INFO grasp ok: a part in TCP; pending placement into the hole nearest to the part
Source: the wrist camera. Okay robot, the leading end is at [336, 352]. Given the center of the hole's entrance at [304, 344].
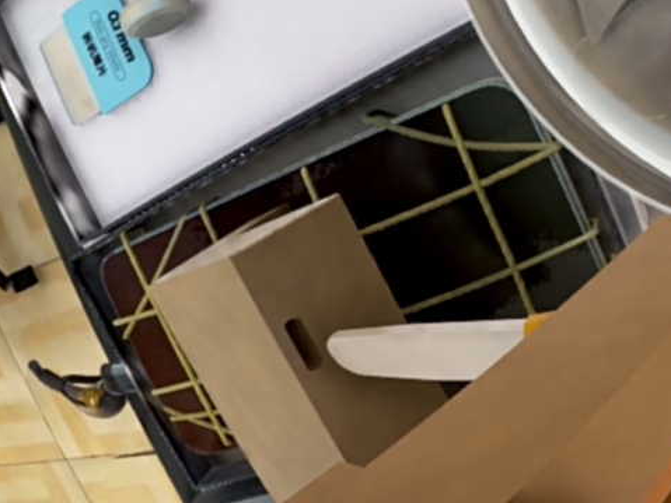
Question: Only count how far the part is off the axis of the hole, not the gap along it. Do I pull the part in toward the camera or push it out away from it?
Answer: Pull it in toward the camera, 3 mm.
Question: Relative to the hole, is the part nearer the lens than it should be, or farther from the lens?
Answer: Farther
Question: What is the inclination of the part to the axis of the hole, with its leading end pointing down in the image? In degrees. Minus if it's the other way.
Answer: -1
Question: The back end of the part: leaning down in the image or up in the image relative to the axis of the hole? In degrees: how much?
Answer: 1° down
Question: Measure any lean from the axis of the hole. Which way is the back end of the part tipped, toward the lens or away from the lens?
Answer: Toward the lens
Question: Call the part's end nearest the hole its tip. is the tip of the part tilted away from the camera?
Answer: yes
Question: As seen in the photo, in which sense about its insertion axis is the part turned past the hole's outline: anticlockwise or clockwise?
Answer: anticlockwise
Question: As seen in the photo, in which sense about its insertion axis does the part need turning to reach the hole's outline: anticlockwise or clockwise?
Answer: clockwise
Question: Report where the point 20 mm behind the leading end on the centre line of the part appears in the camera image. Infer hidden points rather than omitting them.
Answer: [398, 351]
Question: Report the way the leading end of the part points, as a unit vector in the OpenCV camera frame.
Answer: [-0.47, 0.19, 0.86]
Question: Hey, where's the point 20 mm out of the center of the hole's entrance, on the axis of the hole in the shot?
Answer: [365, 339]
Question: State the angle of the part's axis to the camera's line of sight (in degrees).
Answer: 27
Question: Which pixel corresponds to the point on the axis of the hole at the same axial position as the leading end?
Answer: [319, 342]
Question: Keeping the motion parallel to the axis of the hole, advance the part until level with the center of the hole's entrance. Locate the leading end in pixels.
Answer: [320, 353]
